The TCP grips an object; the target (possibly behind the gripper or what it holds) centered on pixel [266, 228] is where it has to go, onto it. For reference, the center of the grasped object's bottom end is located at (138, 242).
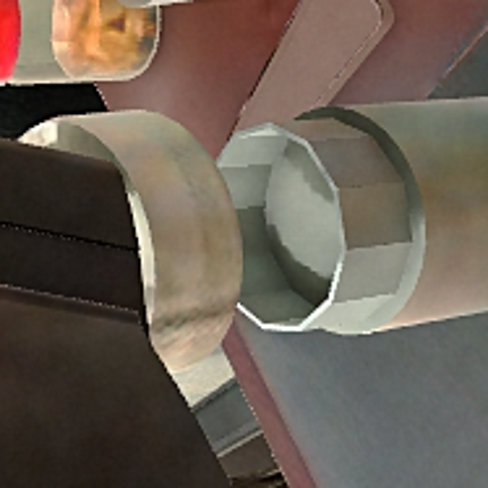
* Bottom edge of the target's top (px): (281, 332)
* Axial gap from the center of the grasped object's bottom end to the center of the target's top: 44 mm
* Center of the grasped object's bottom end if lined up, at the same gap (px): (118, 246)
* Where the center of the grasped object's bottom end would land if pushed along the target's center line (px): (291, 224)
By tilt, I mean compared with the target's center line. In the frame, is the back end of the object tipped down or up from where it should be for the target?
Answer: down
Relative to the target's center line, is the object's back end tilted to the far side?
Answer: No
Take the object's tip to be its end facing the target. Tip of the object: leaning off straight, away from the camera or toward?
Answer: Away
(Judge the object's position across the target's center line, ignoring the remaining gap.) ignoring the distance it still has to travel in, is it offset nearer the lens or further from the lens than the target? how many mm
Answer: nearer the lens, 10 mm
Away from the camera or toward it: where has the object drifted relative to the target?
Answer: Toward it
